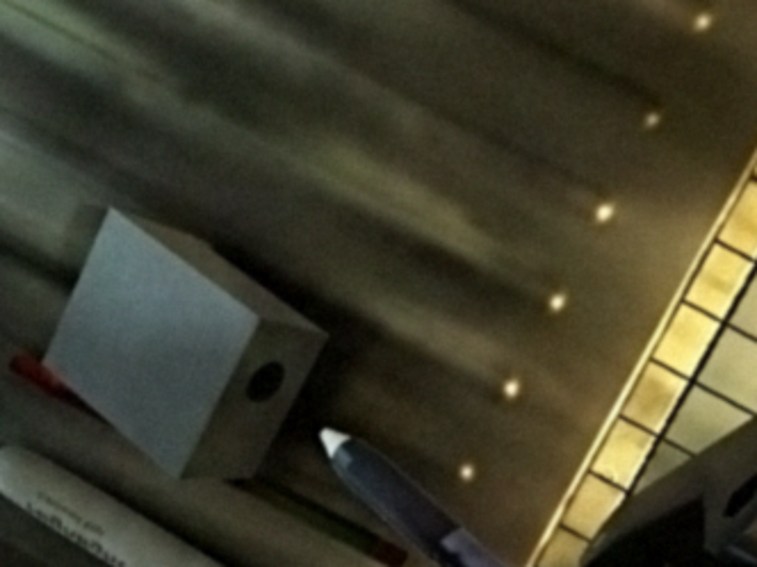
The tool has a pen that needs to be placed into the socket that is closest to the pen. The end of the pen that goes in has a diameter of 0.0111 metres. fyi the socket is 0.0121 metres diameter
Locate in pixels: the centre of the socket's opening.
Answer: (265, 382)

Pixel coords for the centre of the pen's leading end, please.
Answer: (323, 432)

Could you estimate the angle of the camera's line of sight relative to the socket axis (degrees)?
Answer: 56 deg

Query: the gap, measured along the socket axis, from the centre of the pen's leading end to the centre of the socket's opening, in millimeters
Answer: 20 mm

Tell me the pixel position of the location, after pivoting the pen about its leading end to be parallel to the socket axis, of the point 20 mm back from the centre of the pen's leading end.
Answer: (383, 478)

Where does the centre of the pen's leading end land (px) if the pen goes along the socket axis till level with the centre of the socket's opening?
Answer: (267, 388)

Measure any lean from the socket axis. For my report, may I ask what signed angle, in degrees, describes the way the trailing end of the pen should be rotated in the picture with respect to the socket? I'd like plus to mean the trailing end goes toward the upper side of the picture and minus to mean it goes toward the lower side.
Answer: +4°

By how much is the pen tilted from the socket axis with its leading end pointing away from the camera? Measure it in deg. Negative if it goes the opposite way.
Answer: +2

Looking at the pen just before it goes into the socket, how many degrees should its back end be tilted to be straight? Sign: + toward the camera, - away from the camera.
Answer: -2°

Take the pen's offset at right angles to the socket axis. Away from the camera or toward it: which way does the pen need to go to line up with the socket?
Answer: toward
